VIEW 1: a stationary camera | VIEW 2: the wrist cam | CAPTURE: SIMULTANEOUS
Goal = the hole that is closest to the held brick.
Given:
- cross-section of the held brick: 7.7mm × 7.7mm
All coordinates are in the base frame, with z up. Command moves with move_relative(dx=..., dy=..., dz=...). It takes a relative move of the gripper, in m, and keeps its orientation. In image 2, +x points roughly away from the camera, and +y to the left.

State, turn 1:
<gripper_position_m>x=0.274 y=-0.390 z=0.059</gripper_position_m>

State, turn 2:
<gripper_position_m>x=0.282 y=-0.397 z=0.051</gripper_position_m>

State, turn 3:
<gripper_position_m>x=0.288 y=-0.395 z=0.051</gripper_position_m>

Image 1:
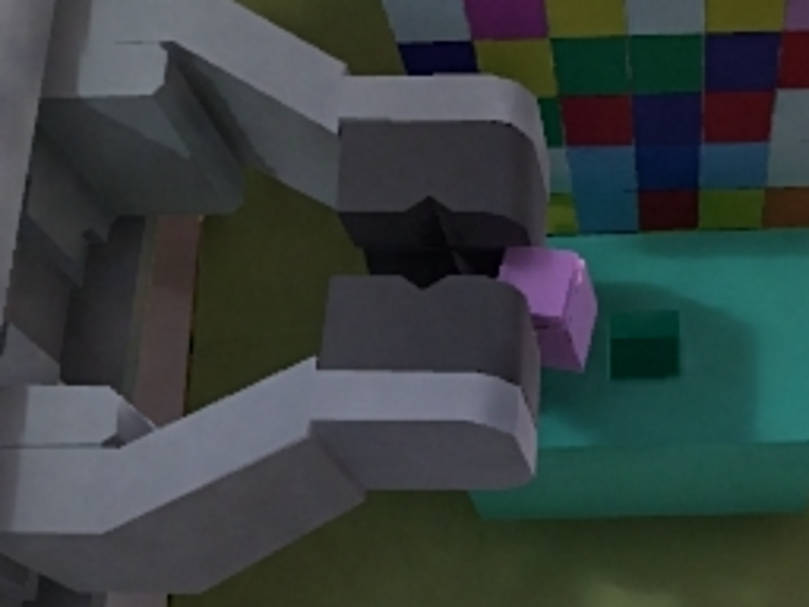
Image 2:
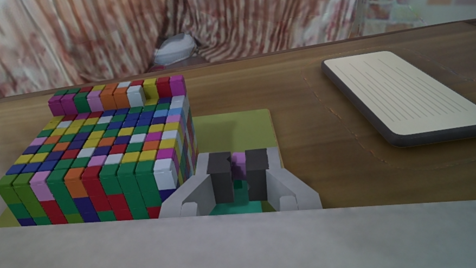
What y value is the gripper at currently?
-0.395 m
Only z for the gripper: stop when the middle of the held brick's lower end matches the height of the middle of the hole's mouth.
move_relative(dx=0.000, dy=0.000, dz=-0.013)
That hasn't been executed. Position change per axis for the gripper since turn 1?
x=0.014 y=-0.005 z=-0.008
